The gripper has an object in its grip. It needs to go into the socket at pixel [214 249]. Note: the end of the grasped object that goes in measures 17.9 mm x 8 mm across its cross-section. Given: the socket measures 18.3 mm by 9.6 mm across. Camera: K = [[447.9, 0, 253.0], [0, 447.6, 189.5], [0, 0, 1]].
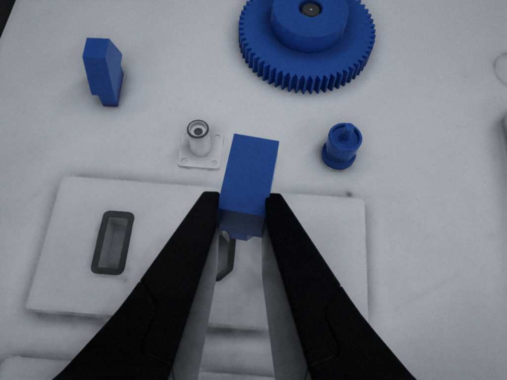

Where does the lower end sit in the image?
[247, 212]
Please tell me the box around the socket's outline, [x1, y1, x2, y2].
[199, 224, 229, 274]
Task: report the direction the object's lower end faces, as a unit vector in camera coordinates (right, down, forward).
[-0.03, 0.40, 0.92]
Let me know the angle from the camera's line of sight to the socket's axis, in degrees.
18°
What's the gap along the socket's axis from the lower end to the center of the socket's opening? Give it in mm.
28.7 mm
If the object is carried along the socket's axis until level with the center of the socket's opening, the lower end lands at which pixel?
[246, 242]
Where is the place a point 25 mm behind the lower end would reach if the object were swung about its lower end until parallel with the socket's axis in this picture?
[249, 175]
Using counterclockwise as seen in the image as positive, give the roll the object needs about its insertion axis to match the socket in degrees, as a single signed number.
8
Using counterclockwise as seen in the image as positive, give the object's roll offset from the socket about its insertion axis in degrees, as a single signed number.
-8
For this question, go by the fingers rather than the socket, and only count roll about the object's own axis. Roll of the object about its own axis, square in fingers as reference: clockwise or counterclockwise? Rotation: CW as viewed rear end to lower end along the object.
clockwise
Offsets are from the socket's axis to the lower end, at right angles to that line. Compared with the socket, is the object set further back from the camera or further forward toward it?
Further back
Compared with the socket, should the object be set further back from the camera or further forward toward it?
Further forward
